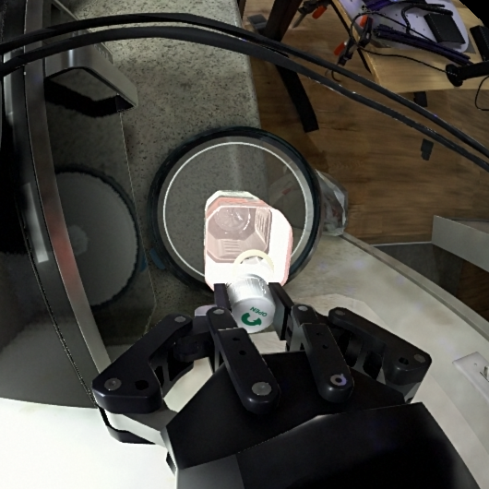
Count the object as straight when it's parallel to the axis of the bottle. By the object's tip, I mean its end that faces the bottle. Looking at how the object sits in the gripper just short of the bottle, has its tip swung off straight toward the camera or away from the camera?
Its tip has swung 12.6° toward the camera.
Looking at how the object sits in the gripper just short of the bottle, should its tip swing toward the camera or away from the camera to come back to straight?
Its tip should swing 12.6° away from the camera.
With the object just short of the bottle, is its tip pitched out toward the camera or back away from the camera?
Out toward the camera
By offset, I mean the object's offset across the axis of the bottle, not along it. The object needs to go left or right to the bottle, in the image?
Right
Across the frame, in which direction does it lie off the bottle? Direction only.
left
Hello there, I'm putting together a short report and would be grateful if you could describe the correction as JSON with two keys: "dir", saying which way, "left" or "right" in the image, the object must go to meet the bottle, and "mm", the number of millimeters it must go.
{"dir": "right", "mm": 10.4}
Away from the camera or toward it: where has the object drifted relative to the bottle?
Away from it
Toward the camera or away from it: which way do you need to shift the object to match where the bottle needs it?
Toward
